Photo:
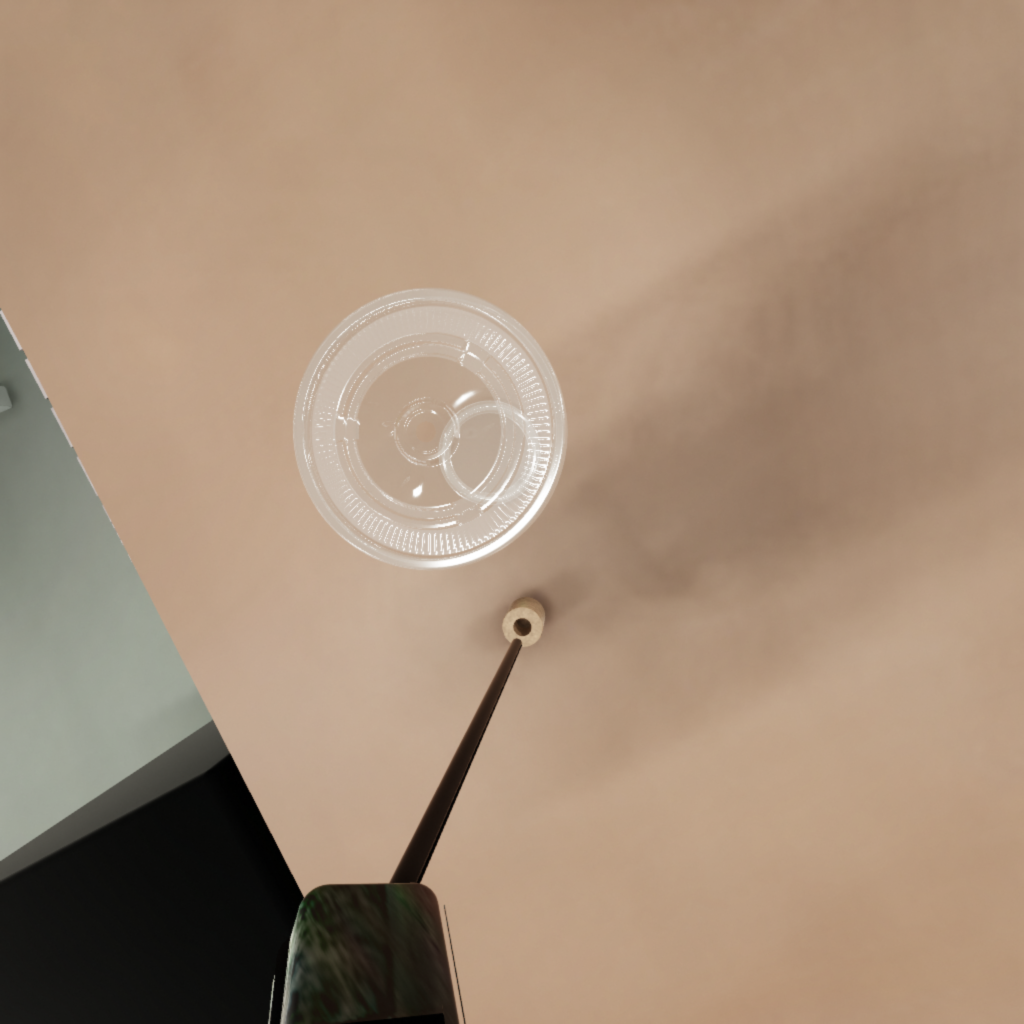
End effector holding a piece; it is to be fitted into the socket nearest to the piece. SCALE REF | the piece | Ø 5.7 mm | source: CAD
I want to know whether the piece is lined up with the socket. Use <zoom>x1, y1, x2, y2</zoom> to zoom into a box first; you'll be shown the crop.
<zoom>480, 590, 580, 690</zoom>
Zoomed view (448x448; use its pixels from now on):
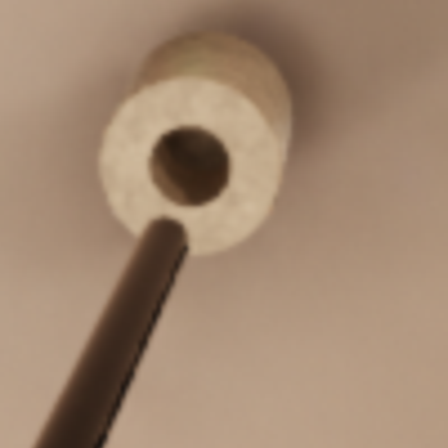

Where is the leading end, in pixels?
(165, 240)

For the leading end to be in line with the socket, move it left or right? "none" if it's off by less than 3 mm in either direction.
none

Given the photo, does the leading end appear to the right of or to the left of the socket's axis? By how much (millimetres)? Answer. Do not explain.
0 mm

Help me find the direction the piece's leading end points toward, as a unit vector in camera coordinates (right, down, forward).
[0.15, -0.04, 0.99]

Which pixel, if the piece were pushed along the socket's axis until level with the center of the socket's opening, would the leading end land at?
(194, 155)

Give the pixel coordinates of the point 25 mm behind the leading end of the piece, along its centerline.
(132, 310)

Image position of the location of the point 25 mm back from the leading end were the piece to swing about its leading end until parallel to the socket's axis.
(139, 316)

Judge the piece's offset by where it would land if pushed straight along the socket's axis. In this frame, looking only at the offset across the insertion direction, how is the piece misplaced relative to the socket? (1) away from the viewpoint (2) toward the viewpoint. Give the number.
2

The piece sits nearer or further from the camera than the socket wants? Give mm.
Nearer, 2 mm.

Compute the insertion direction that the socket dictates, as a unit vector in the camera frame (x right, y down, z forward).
[0.12, -0.06, 0.99]

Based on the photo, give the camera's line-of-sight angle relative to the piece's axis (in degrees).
19

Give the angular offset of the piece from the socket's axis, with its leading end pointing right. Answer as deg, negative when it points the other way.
2

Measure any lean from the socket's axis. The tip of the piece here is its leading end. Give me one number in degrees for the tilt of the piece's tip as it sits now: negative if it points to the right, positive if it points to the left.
-2°
